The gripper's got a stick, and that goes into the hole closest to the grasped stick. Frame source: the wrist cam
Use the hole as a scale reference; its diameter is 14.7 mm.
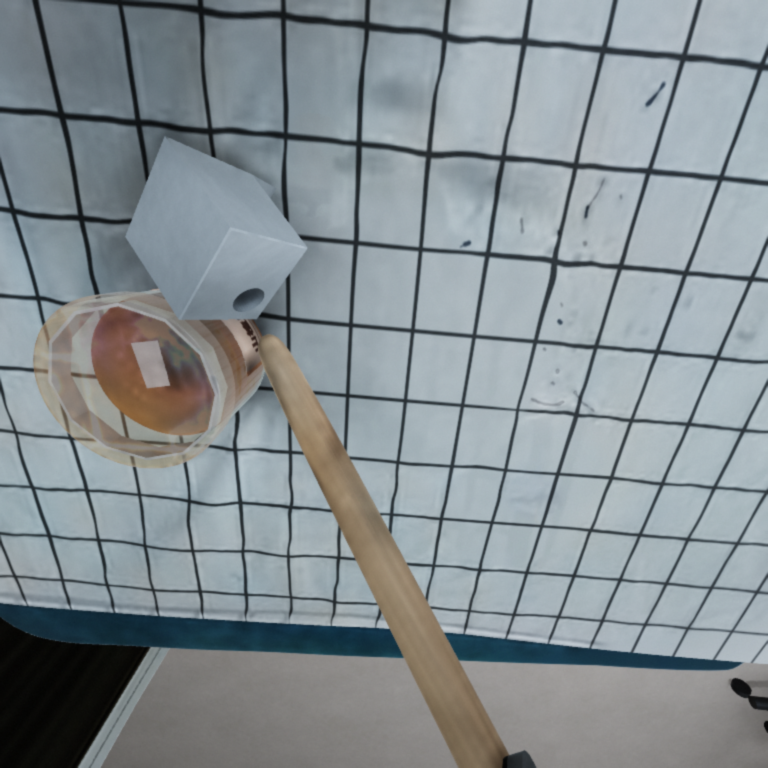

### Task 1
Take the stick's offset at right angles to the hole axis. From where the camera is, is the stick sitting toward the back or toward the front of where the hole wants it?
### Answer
back
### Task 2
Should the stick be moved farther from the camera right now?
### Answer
No
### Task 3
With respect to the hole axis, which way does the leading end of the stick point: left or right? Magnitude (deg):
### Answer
6 degrees right
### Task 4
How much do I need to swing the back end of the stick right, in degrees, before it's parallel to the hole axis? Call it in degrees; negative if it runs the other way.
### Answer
6
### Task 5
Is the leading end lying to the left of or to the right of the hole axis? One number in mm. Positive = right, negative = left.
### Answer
-3.2
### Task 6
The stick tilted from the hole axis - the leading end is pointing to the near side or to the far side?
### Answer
far side
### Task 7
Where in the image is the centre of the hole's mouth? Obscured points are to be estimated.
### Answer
(249, 300)
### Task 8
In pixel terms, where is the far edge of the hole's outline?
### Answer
(254, 308)
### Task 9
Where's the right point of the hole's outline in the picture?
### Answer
(263, 291)
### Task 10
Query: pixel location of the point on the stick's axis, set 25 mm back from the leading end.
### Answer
(291, 387)
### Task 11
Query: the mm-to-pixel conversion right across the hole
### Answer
2.3
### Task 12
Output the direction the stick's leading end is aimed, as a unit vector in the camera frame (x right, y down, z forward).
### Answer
[-0.50, -0.83, 0.25]
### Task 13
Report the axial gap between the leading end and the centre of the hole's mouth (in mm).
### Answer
18.7
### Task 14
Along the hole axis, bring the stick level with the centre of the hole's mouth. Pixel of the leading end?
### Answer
(243, 305)
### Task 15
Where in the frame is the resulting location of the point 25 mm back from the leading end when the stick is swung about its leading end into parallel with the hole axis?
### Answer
(298, 384)
